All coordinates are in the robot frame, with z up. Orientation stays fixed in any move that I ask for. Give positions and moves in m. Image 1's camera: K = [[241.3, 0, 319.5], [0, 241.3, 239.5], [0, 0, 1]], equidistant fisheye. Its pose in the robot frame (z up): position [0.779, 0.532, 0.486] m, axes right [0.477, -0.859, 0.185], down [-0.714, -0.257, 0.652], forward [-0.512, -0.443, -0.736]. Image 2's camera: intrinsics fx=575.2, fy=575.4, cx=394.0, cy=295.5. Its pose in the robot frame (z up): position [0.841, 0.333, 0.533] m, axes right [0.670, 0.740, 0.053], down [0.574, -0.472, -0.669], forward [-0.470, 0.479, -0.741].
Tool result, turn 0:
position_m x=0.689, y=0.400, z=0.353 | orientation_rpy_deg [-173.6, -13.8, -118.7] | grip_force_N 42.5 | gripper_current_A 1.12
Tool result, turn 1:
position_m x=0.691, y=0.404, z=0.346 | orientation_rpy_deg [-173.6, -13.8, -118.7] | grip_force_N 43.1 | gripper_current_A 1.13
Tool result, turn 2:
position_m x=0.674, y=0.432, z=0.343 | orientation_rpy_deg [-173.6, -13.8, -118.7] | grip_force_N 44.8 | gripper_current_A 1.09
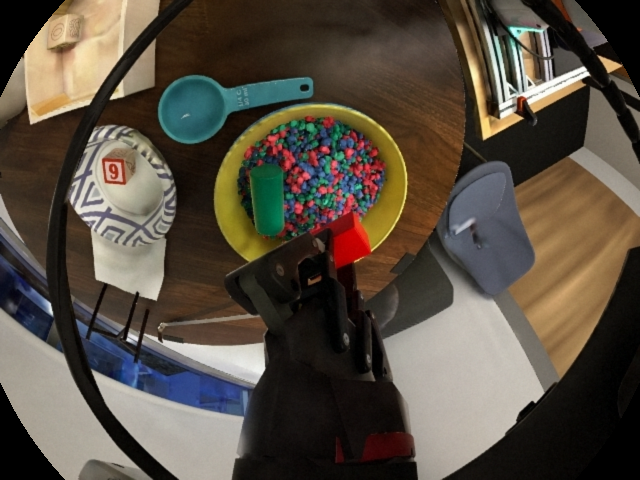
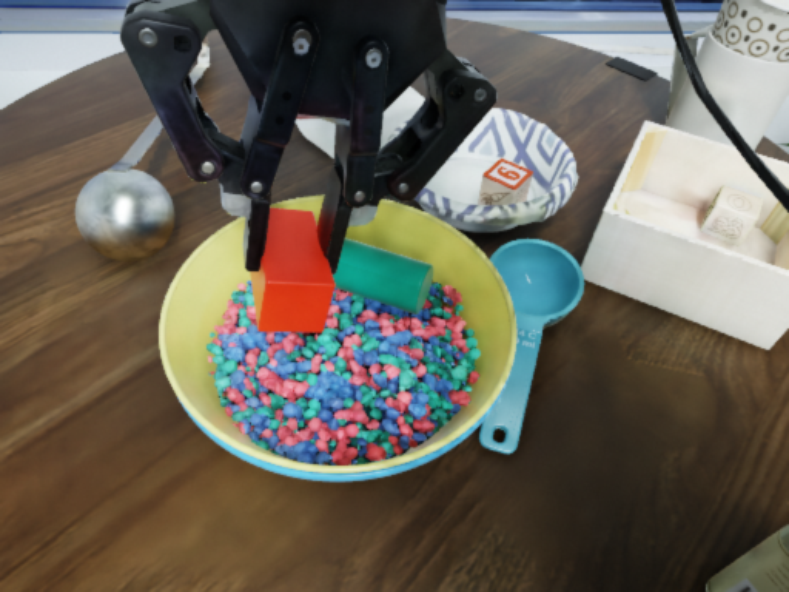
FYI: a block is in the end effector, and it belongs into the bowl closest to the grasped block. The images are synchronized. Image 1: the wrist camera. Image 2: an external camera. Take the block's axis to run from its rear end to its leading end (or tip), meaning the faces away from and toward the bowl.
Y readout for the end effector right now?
0.432
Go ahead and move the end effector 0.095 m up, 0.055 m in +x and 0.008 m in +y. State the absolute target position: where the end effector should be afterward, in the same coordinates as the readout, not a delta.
x=0.729, y=0.440, z=0.438
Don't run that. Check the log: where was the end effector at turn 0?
x=0.689, y=0.400, z=0.353
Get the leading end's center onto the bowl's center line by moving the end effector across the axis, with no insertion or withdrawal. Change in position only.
x=0.018, y=0.023, z=0.000
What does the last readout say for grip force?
44.8 N
